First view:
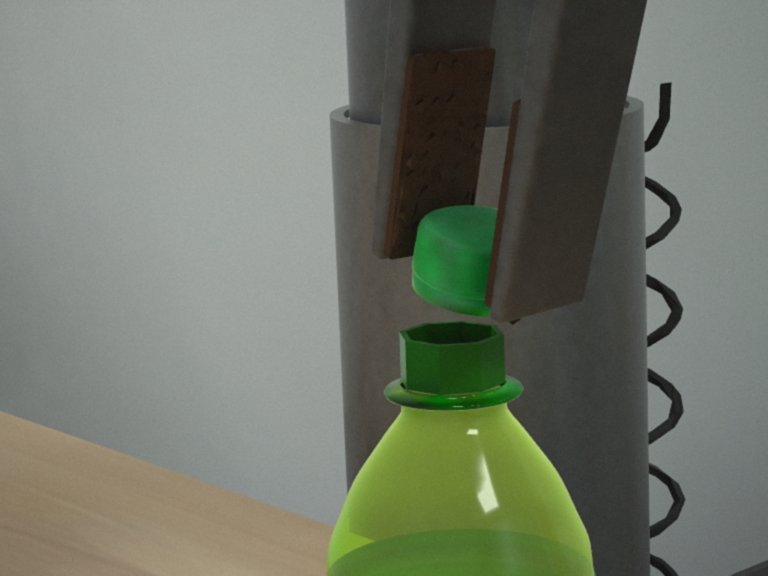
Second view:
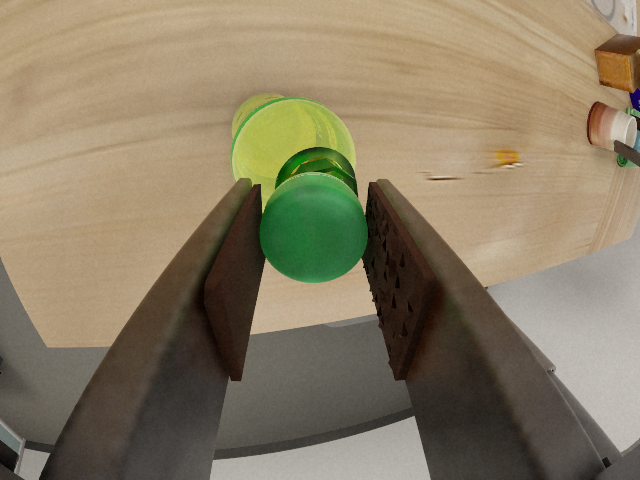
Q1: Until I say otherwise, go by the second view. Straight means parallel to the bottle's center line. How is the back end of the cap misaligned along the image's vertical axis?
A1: Tilted up
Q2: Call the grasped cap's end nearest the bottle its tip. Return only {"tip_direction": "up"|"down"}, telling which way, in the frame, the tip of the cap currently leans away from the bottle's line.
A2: {"tip_direction": "down"}
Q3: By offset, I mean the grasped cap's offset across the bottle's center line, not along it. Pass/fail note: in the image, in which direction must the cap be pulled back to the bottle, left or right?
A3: Right
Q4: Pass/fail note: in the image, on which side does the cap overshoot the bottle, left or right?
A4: Left
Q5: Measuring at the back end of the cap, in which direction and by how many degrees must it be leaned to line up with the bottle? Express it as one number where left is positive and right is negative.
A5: -14°
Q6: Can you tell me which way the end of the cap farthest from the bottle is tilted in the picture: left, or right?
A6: Left
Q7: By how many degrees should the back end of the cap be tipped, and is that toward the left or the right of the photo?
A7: 14°, toward the right.
